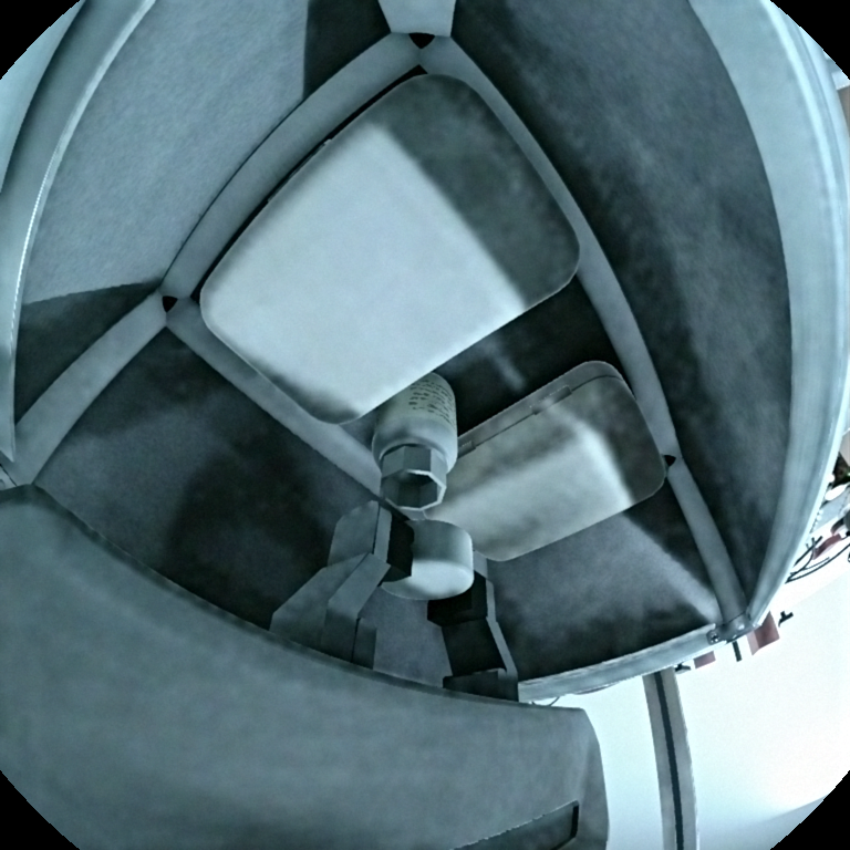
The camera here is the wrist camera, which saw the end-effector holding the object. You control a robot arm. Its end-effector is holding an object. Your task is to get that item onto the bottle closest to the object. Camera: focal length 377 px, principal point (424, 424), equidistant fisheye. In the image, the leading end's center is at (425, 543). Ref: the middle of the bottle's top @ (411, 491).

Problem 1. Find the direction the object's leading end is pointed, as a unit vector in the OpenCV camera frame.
[0.02, -0.67, 0.74]

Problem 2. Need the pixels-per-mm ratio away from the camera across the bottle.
1.8

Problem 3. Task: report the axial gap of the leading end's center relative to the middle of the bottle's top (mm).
20.1

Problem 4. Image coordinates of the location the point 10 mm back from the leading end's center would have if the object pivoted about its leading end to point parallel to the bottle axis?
(424, 571)

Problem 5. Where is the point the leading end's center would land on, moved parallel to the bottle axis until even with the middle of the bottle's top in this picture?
(426, 494)

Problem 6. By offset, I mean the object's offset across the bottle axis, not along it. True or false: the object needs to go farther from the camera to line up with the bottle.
False

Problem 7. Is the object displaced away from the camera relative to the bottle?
Yes

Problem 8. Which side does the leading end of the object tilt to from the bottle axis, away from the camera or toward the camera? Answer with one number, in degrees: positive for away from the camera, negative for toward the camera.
0

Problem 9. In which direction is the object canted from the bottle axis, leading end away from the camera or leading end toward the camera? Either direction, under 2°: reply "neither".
neither
